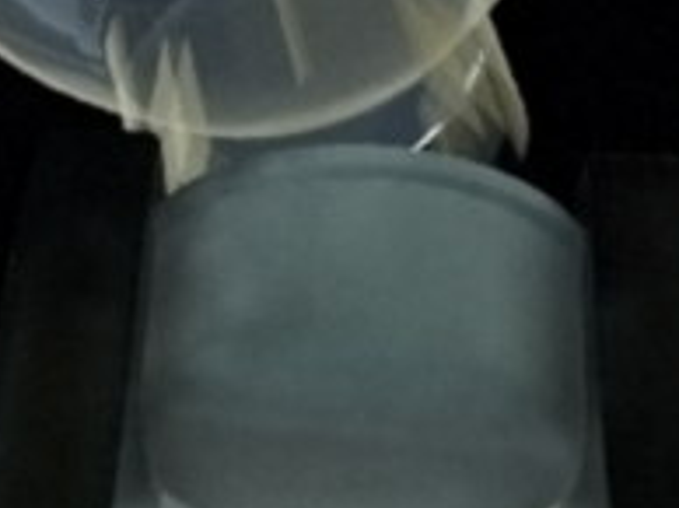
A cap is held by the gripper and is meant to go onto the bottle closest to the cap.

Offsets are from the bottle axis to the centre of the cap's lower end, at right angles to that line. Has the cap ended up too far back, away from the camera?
Yes

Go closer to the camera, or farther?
Closer.
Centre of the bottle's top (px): (337, 180)
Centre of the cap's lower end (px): (362, 282)
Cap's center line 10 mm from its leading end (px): (357, 428)
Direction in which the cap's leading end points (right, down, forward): [0.06, -0.79, 0.61]
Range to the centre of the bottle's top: 10.9 cm
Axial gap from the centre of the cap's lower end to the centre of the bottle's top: 6.6 mm
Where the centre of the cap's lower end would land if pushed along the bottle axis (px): (338, 198)
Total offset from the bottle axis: 1.9 mm
